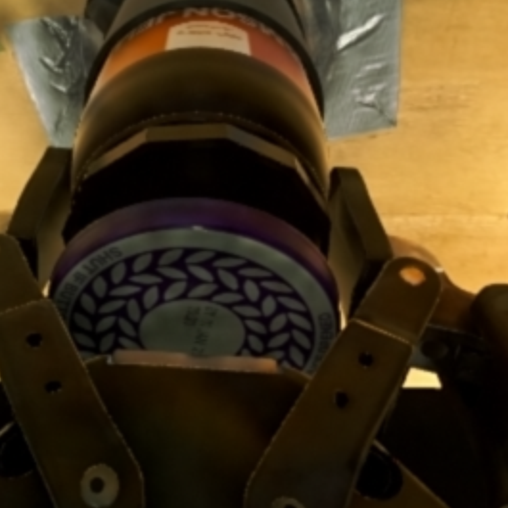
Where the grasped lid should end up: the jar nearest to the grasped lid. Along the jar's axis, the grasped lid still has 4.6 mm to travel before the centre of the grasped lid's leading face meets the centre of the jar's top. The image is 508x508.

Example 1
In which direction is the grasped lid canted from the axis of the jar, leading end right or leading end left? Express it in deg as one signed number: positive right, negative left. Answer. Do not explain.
0.4
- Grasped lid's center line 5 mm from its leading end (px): (192, 331)
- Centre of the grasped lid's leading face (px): (193, 314)
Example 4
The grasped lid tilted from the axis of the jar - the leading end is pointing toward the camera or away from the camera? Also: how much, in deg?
Away, 0.2 deg
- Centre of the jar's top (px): (197, 256)
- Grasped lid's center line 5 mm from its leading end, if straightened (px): (192, 331)
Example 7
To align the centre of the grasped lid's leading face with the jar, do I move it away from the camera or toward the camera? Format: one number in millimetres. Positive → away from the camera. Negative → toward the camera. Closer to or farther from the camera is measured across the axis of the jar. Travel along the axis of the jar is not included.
-14
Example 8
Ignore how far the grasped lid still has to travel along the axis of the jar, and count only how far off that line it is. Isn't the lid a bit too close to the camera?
No
